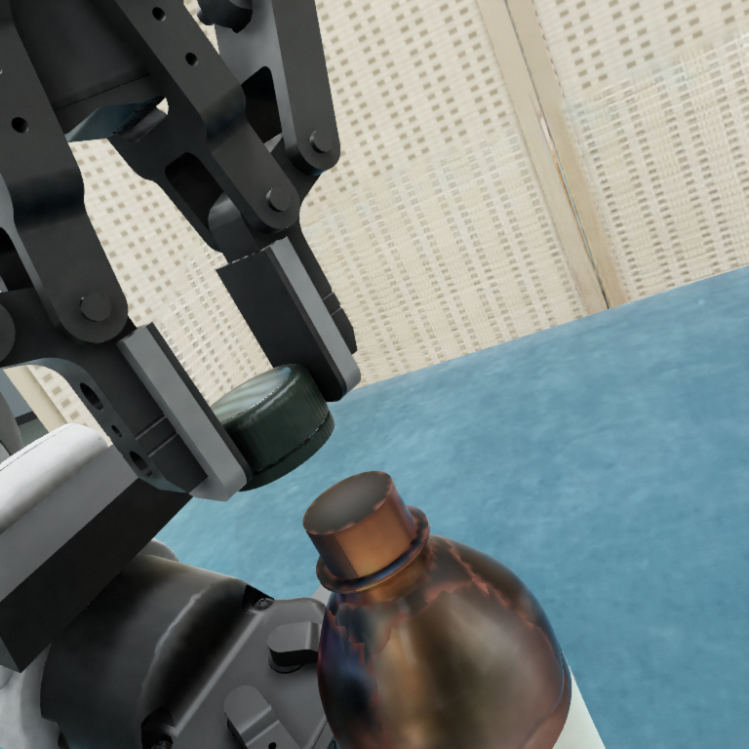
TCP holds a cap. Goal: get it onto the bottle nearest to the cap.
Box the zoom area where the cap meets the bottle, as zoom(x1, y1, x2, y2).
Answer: zoom(160, 360, 520, 720)
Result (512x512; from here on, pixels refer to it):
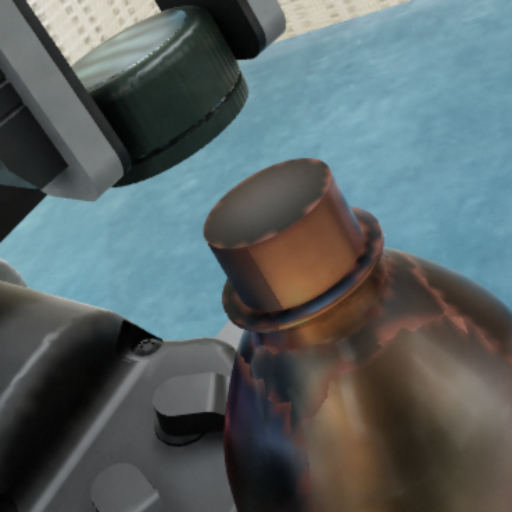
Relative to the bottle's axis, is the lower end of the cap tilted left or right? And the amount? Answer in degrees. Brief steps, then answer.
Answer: Lower end at [172, 131]
10 mm back along its center line: [140, 80]
If it were straight, that would be at [142, 79]
The difference has a component of 2.3 px left
At about 6.46 px/mm, that's 2.3 / 6.46 = 0.4 mm
Its upper end leans asin(0.4 / 10) = 2° that way, so its lower end points right
Answer: right, 2°
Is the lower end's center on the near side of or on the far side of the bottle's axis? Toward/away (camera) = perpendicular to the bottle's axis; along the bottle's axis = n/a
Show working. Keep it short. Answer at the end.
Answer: Lower end at [172, 131], bottle at [266, 200]
Gap along the axis ≈ 23.5 mm
Pushed straight on, it lands at [237, 245]
Its miss has a component of 24.0 px to the near side
Scale that way ≈ 2.66 px/mm
Offset = 24.0 / 2.66 = 9.0 mm
Answer: near side
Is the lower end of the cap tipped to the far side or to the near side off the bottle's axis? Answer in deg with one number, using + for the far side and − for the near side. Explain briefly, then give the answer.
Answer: If it were straight, the cap would be seen about 70° from end-on
It's seen about 71° from end-on
Its upper end leans 71 - 70 = 1° to the far side, so its lower end points to the near side
Answer: -1
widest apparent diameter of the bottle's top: 143 px
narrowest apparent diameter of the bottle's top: 64 px
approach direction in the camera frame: [0.43, 0.85, 0.31]
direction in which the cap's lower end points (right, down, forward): [0.46, 0.83, 0.30]
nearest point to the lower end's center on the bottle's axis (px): [205, 91]
